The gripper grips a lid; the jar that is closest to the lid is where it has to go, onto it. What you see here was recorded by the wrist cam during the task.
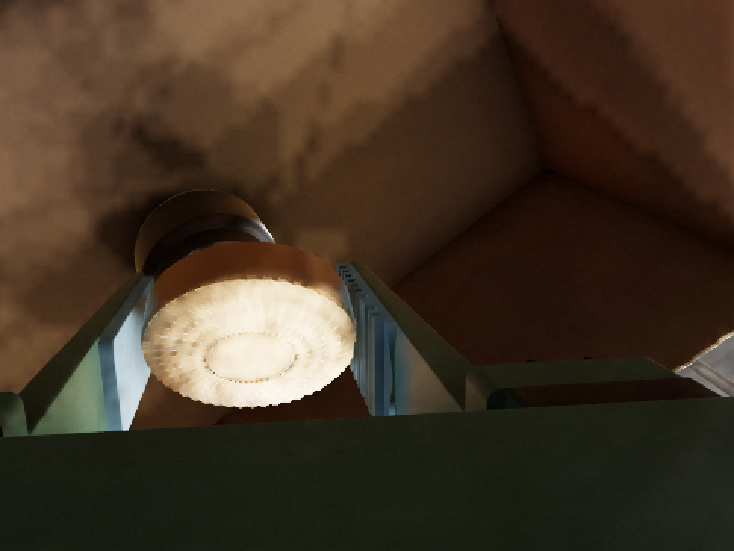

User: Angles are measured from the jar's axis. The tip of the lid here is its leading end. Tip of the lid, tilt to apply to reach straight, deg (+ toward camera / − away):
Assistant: -9°

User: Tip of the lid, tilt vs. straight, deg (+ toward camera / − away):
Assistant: 9°

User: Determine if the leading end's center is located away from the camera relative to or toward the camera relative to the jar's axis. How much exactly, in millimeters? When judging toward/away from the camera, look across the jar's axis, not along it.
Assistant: toward, 20.3 mm

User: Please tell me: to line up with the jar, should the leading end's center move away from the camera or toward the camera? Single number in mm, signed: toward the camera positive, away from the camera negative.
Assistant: -20.3

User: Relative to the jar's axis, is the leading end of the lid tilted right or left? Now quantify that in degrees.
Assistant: right, 18°

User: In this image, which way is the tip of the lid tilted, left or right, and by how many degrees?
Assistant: Right, 18 degrees

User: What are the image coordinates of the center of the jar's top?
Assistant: (222, 299)

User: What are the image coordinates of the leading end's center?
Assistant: (248, 314)

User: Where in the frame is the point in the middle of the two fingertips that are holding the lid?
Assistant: (248, 307)

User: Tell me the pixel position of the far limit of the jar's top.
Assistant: (242, 343)

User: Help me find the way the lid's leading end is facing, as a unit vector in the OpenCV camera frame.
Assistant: [-0.04, -0.65, 0.76]

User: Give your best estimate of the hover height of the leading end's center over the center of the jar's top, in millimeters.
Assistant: 37.7 mm

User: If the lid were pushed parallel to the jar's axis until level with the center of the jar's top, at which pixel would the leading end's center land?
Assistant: (216, 248)

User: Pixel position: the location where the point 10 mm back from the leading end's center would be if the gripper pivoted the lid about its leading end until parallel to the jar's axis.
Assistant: (259, 338)

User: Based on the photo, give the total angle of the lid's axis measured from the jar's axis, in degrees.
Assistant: 20°

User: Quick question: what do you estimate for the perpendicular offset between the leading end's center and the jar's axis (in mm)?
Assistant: 21.0 mm
